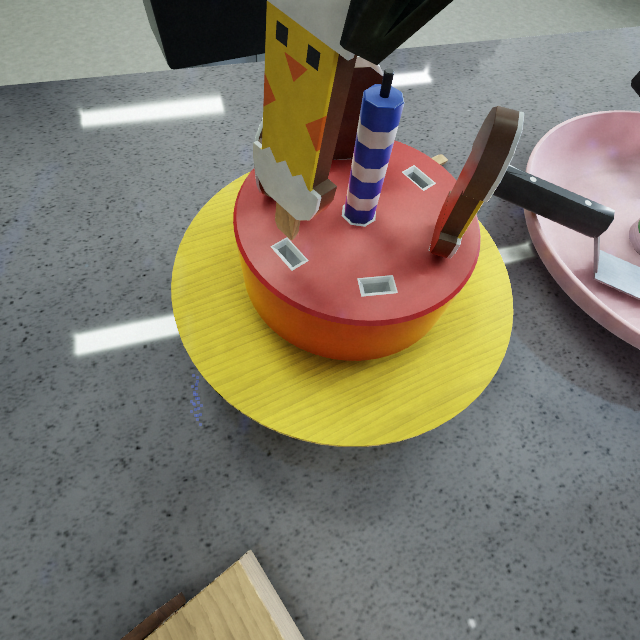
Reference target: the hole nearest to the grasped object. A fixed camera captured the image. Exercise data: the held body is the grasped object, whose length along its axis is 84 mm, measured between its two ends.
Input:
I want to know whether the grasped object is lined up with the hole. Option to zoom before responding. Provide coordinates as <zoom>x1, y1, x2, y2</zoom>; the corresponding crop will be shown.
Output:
<zoom>200, 170, 370, 340</zoom>
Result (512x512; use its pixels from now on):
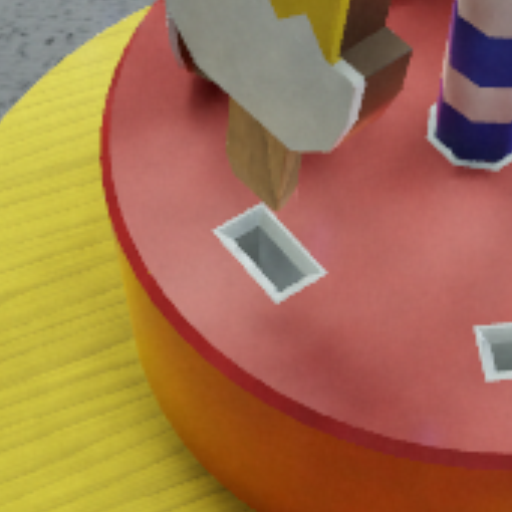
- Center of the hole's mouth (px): [269, 251]
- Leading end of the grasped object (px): [257, 190]
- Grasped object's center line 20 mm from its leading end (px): [274, 62]
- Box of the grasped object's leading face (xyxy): [229, 166, 286, 215]
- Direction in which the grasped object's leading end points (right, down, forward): [-0.17, 0.44, 0.88]
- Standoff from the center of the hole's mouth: 15.0 mm
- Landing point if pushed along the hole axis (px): [259, 268]
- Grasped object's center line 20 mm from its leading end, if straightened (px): [254, 59]
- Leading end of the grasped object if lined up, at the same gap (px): [268, 173]
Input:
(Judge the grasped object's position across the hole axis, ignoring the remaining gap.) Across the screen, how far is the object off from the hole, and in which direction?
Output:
1.3 mm to the left
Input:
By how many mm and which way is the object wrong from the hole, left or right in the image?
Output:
1.3 mm left
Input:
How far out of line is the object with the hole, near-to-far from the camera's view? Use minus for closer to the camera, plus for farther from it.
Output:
-2.5 mm
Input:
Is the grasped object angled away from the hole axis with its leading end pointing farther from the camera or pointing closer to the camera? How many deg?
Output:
Farther, 1 deg
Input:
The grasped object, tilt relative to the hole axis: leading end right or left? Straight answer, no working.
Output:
Left
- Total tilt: 6 deg
